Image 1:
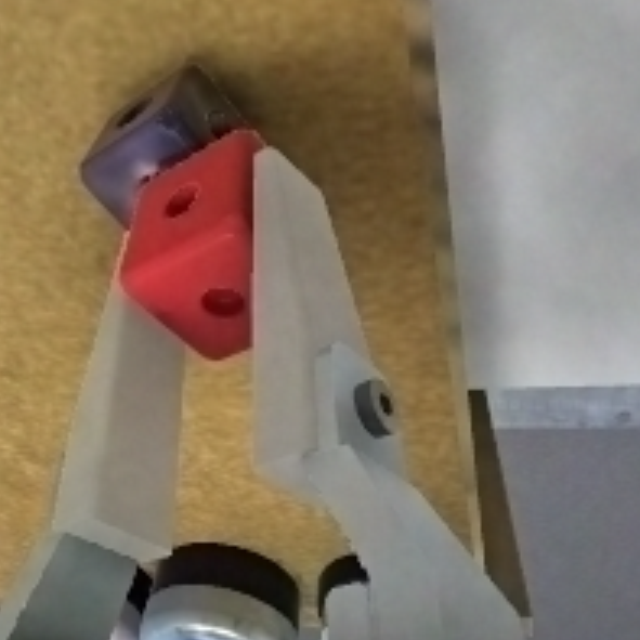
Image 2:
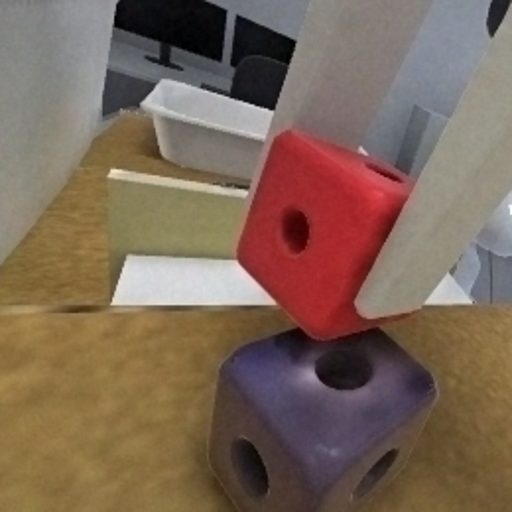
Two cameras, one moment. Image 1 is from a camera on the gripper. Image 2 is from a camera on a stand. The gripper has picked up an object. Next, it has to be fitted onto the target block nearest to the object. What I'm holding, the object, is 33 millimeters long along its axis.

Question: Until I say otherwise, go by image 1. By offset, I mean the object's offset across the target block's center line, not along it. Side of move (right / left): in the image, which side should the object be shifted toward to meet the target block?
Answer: Left
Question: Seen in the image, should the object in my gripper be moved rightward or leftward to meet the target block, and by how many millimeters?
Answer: Leftward, 17.6 mm
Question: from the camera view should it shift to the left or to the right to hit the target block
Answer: to the left
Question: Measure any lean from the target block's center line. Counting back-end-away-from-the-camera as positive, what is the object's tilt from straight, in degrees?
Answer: 5 degrees
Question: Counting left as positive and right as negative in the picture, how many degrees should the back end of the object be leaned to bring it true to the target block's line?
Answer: 7°
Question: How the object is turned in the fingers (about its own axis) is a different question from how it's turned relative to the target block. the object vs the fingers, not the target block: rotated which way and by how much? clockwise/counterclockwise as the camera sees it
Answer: clockwise, 2°
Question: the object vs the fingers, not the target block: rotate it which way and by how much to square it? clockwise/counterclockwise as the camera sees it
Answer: counterclockwise, 2°
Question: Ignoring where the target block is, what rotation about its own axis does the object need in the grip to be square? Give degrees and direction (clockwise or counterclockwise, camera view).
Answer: 2° counterclockwise
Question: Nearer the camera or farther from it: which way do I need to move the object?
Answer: Farther from it.
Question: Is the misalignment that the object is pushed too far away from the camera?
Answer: No
